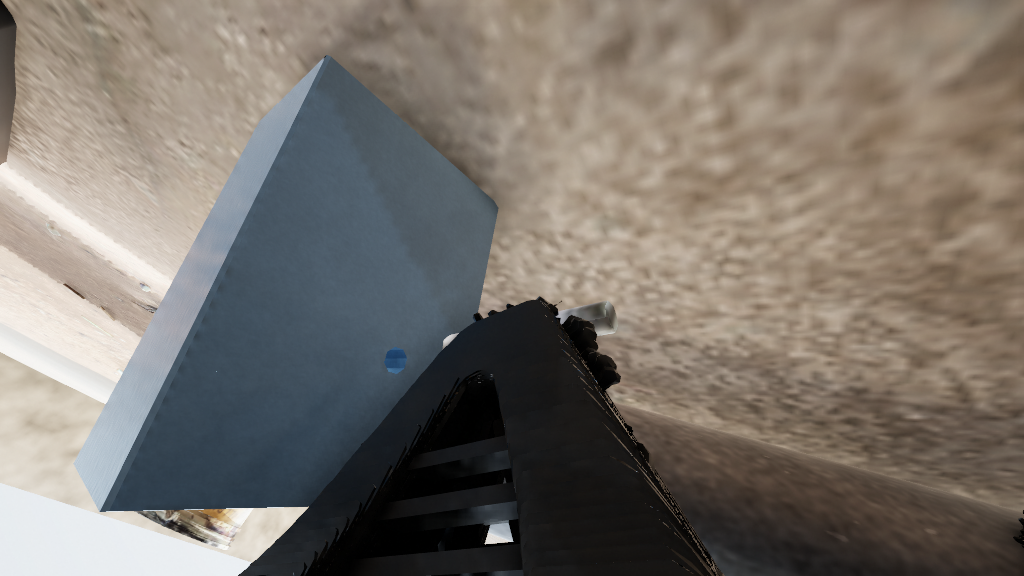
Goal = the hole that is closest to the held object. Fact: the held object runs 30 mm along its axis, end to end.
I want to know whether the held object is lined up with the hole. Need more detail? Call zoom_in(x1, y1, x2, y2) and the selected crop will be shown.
zoom_in(360, 300, 490, 430)
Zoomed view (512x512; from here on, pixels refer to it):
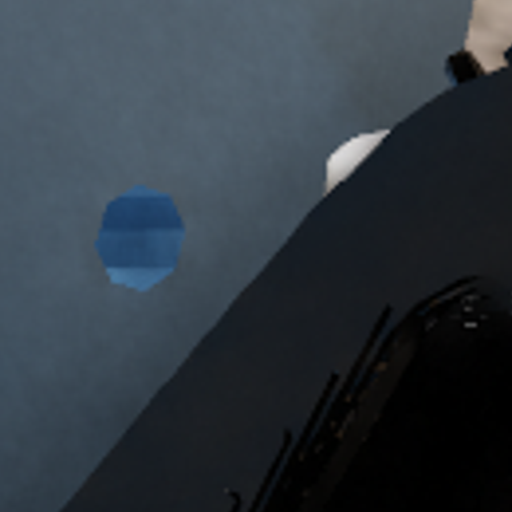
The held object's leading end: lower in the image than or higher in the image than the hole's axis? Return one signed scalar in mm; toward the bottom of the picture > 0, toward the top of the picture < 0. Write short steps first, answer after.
Leading end at [354, 190], hole at [141, 237]
Gap along the axis ≈ 16.8 mm
Pushed straight in, it lands at [130, 196]
Its miss has a component of 41.1 px toward the top of the picture
Scale that way ≈ 19.57 px/mm
Offset = 41.1 / 19.57 = 2.1 mm
Final answer: -2.1
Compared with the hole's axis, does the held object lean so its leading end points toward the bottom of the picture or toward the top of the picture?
down
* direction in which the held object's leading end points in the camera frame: [-0.84, 0.23, 0.49]
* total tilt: 9°
